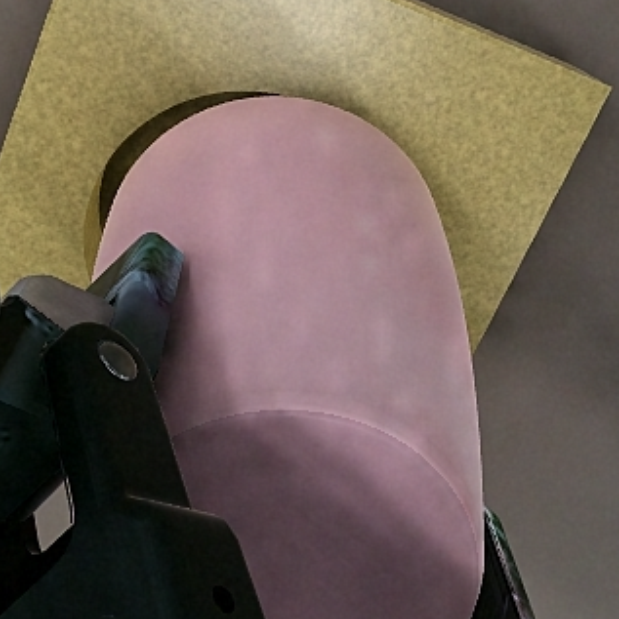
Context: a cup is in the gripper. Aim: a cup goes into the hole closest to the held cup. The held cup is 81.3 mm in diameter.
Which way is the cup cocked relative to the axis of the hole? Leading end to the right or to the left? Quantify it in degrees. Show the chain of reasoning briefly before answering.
Leading end at [274, 259]
50 mm back along its center line: [276, 366]
If it were straight, that would be at [280, 368]
The difference has a component of 4.4 px to the left
At about 5.34 px/mm, that's 4.4 / 5.34 = 0.8 mm
Its back end leans asin(0.8 / 50) = 1° that way, so its leading end points to the right
So: 1 degree right

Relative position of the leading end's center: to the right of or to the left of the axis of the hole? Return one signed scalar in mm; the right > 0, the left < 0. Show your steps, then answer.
Leading end at [274, 259], hole at [244, 246]
Gap along the axis ≈ 17.7 mm
Pushed straight in, it lands at [272, 231]
Its miss has a component of 28.3 px to the right
Scale that way ≈ 3.83 px/mm
Offset = 28.3 / 3.83 = 7.4 mm
So: 7.4

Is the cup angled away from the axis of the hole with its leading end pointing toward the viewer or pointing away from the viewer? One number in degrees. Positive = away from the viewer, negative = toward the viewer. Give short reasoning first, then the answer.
If it were straight, the cup would be seen about 24° from end-on
It's seen about 24° from end-on
Its back end leans 24 - 24 = 0°
So: 0

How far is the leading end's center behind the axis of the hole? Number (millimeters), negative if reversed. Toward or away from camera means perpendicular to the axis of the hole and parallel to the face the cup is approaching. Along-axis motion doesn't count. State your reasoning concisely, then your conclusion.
Leading end at [274, 259], hole at [244, 246]
Gap along the axis ≈ 17.7 mm
Pushed straight in, it lands at [272, 231]
Its miss has a component of 14.3 px toward the viewer
Scale that way ≈ 3.55 px/mm
Offset = 14.3 / 3.55 = 4.0 mm
So: -4.0
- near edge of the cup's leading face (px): [272, 94]
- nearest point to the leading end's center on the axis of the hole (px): [244, 275]
